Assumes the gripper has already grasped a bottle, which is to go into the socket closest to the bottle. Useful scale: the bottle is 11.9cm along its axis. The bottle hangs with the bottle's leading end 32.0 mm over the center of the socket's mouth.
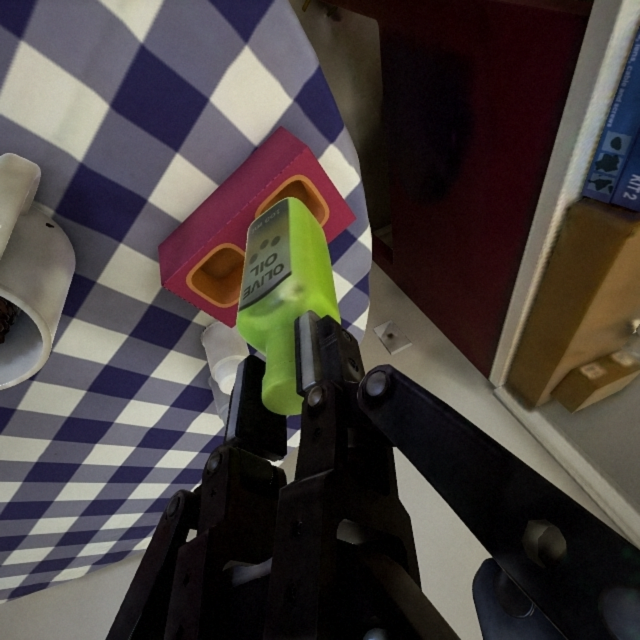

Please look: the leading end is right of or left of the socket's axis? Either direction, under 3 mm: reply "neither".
Left
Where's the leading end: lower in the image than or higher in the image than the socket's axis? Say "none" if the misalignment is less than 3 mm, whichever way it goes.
Higher
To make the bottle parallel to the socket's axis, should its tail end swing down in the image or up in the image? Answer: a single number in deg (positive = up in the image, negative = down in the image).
+1
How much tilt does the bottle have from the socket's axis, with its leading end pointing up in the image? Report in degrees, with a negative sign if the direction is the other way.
+1
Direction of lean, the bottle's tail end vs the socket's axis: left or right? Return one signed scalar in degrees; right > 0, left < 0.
-15
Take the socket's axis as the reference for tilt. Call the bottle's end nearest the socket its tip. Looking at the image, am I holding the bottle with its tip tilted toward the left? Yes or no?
No
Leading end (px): [287, 233]
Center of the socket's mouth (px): [293, 215]
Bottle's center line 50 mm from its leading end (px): [291, 282]
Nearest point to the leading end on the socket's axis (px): [309, 236]
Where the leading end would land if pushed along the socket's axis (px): [272, 212]
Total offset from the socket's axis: 15.7 mm
